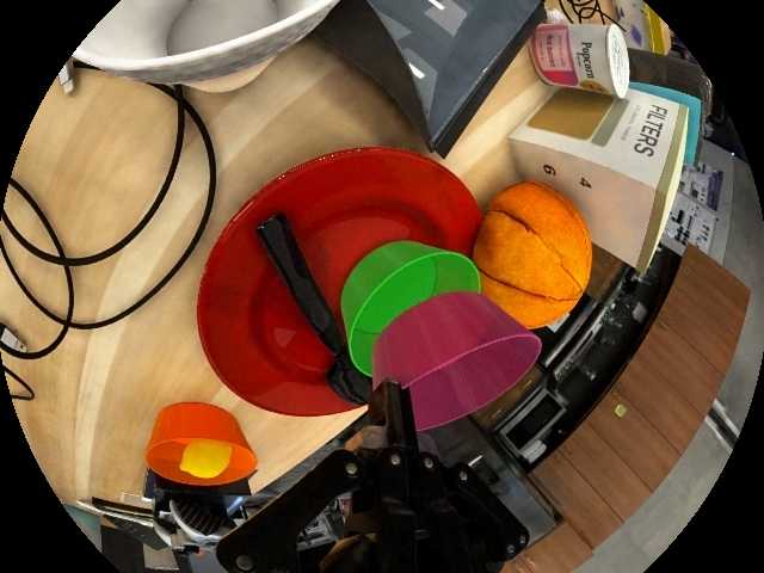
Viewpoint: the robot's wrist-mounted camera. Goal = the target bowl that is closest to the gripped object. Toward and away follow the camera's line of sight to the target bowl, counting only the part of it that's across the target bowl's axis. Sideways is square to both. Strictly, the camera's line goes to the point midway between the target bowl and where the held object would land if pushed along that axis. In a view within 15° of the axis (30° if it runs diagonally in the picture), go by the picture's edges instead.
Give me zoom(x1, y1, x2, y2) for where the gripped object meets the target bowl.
zoom(320, 190, 570, 440)
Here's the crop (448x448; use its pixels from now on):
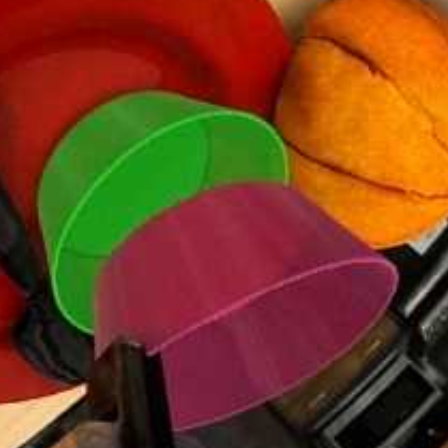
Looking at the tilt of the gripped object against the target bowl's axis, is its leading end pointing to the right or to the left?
right
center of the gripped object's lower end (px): (206, 264)
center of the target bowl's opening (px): (183, 239)
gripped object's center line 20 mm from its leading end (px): (226, 303)
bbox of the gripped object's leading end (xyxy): [94, 177, 307, 327]
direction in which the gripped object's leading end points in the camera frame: [-0.27, -0.65, 0.71]
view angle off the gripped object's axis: 60°
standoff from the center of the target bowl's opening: 15.8 mm
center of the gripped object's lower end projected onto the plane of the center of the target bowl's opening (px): (184, 241)
